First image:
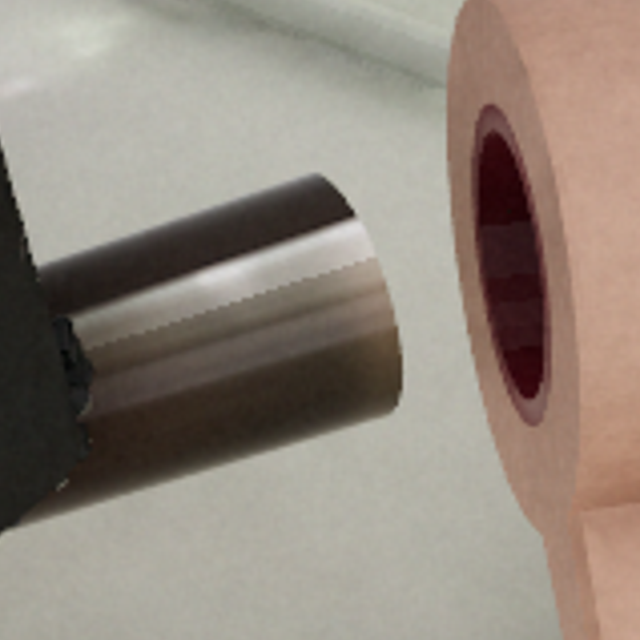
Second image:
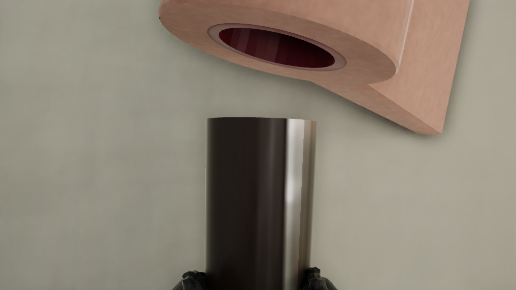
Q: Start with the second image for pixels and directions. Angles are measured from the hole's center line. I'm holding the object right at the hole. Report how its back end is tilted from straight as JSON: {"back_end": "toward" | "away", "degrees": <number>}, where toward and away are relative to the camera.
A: {"back_end": "away", "degrees": 4.1}
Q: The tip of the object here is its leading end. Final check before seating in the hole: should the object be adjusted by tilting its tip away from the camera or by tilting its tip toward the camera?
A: It should be adjusted by tilting its tip 4.1° away from the camera.
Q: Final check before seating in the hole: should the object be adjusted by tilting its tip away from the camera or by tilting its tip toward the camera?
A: It should be adjusted by tilting its tip 4.1° away from the camera.
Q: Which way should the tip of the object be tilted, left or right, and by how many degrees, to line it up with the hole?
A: Right, 11.9 degrees
